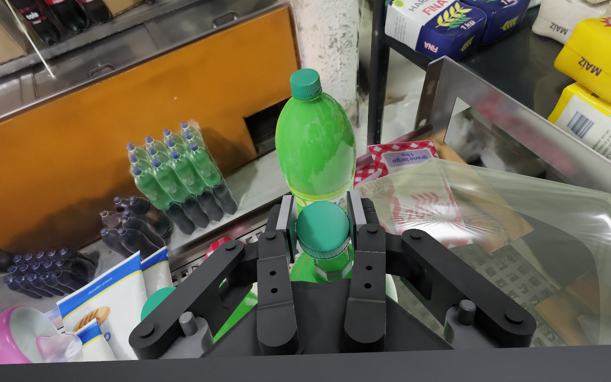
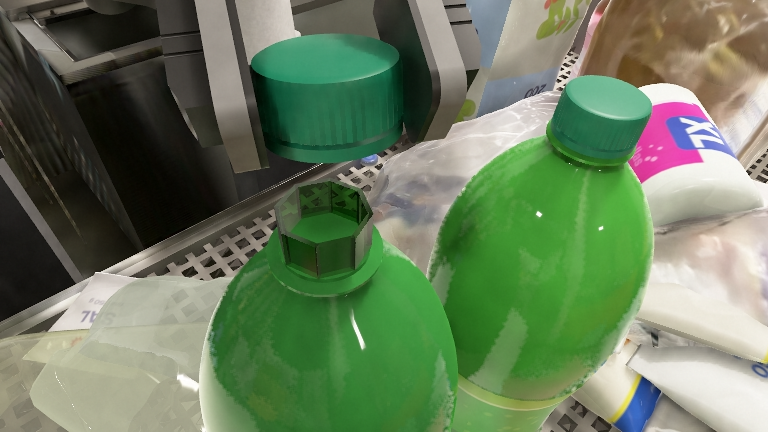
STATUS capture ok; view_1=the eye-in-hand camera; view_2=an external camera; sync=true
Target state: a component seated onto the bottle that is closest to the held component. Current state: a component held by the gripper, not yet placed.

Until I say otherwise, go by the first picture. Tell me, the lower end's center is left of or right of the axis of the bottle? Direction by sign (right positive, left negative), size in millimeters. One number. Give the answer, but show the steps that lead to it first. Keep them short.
Lower end at (324, 234), bottle at (331, 255)
Gap along the axis ≈ 26.6 mm
Pushed straight on, it lands at (327, 253)
Its miss has a component of 3.7 px left
Scale that way ≈ 1.51 px/mm
Offset = 3.7 / 1.51 = 2.5 mm
Answer: -2.5
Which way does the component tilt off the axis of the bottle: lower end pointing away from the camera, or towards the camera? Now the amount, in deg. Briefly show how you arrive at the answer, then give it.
Lower end at (324, 234)
10 mm back along its center line: (322, 228)
If it were straight, that would be at (322, 226)
The difference has a component of 2.6 px towards the camera
At about 1.53 px/mm, that's 2.6 / 1.53 = 1.7 mm
Its back end leans asin(1.7 / 10) = 10° that way, so its lower end points away from the camera
Answer: 10 deg away
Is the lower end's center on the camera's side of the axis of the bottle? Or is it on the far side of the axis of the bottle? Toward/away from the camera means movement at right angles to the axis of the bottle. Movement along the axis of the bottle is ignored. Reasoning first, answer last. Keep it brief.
The first picture: lower end at (324, 234), bottle at (331, 255)
The second picture: lower end at (332, 127), bottle at (323, 210)
Let g be the gap along the axis, d the offset away from the first picture's camera, and s the offset to the right in the first picture
s ≈ -2.5 mm
In the first picture it looks 12.7 mm out along the axis: 0.42 g + 0.91 d + 0.01 s = 12.7
In the second picture it looks 18.1 mm out along the axis: 0.71 g - 0.68 d - 0.19 s = 18.1
Solving: g = 26.5 mm, d = 1.8 mm
Answer: far side
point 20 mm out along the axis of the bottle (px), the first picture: (329, 241)
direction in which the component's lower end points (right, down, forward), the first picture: [0.11, 0.44, 0.89]
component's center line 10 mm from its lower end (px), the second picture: (328, 83)
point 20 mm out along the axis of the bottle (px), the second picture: (320, 149)
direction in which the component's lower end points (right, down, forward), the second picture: [0.02, 0.80, 0.60]
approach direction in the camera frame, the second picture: [-0.05, 0.70, 0.71]
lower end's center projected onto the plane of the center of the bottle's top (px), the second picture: (335, 212)
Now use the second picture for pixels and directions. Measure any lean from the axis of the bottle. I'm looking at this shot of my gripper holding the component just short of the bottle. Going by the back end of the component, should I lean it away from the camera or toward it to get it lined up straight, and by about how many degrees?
Toward the camera, 9°
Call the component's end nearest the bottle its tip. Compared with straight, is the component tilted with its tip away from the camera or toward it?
It's tilted with its tip toward the camera.
